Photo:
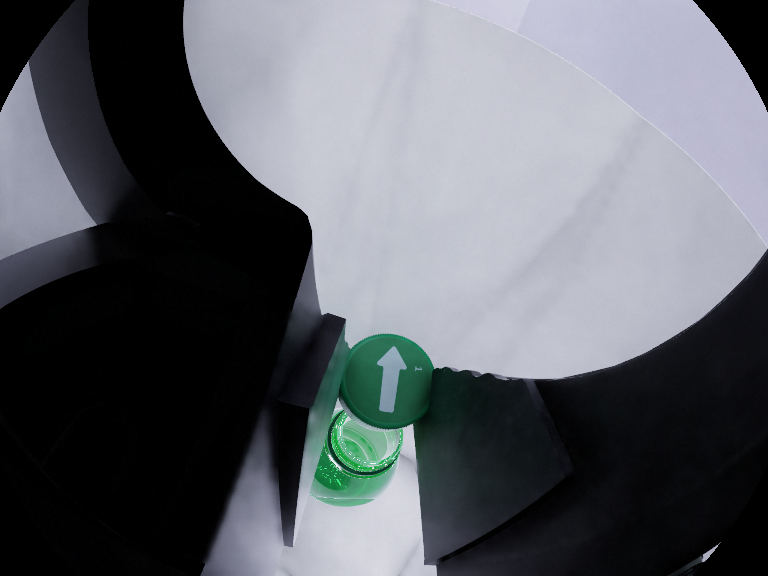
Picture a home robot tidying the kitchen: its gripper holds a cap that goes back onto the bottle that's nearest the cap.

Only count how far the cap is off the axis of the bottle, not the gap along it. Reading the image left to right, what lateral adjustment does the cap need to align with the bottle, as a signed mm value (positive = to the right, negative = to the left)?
+1 mm
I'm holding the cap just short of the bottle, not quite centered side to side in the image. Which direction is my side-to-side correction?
Rightward.
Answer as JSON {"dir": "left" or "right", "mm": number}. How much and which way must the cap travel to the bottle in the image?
{"dir": "right", "mm": 1}
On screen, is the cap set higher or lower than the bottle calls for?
higher
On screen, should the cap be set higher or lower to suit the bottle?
lower
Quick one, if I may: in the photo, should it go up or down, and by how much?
Down, 11 mm
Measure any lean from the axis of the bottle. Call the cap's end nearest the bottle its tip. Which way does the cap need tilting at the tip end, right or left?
Left
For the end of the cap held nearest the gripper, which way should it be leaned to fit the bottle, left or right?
right
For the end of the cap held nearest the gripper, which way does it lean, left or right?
left
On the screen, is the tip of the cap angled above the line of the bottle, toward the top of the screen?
Yes
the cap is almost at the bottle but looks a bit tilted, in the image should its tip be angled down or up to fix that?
its tip should be angled down.
